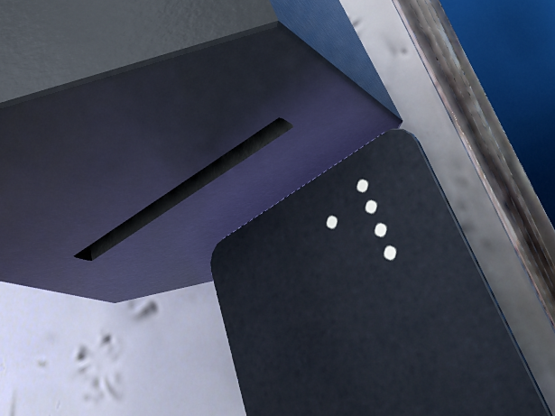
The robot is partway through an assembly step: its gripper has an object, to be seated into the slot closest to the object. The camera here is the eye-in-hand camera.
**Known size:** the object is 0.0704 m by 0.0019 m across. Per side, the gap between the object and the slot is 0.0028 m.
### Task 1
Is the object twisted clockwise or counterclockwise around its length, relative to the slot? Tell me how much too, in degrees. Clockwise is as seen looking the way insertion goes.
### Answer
counterclockwise, 6°
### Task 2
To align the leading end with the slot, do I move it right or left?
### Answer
left
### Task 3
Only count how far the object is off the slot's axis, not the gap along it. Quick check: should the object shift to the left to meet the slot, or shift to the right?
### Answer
It should shift to the left.
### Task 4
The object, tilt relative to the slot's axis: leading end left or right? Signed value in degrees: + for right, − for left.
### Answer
2
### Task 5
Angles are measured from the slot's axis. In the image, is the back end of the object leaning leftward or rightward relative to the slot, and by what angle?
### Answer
Leftward, 2°
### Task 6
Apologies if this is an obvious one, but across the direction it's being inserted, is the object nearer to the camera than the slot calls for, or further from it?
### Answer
nearer
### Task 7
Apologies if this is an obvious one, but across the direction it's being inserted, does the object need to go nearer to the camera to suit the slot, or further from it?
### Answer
further
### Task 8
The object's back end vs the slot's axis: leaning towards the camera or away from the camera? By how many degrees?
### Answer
away, 1°
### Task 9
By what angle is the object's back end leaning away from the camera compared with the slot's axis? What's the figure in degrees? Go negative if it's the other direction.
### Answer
1
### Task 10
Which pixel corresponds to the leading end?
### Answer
(299, 189)
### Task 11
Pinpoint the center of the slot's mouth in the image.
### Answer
(178, 194)
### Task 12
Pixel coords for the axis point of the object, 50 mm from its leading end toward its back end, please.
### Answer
(366, 380)
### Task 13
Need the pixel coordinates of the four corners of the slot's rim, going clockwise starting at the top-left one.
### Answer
(72, 256), (279, 116), (295, 126), (91, 261)
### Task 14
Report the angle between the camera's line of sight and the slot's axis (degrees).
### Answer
60°
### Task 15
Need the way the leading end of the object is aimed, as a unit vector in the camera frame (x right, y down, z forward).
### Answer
[-0.27, -0.76, 0.59]
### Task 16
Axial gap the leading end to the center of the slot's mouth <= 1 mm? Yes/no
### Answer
no
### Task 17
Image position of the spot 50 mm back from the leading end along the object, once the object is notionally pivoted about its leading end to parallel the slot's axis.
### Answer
(373, 377)
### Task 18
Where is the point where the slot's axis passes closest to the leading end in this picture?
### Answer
(188, 232)
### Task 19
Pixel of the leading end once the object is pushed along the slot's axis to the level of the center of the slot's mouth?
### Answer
(285, 152)
